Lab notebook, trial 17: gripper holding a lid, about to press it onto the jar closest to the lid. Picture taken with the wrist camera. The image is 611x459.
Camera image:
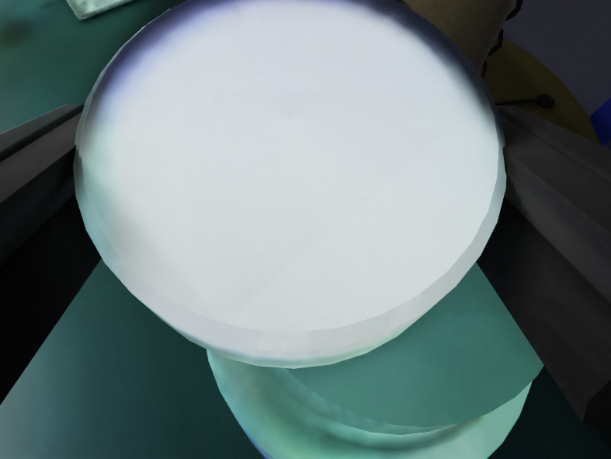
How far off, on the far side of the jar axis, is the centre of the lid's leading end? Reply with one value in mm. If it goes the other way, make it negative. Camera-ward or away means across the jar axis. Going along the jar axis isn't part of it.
4.6

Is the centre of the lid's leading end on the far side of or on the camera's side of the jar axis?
far side

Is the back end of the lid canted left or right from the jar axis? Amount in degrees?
0°

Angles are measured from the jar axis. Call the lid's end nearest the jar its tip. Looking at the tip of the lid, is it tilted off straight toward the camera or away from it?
Away
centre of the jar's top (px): (397, 242)
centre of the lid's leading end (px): (289, 177)
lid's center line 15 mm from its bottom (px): (289, 135)
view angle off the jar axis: 27°
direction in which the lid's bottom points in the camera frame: [0.01, 0.48, 0.88]
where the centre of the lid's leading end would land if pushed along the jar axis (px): (288, 190)
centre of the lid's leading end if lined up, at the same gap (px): (403, 231)
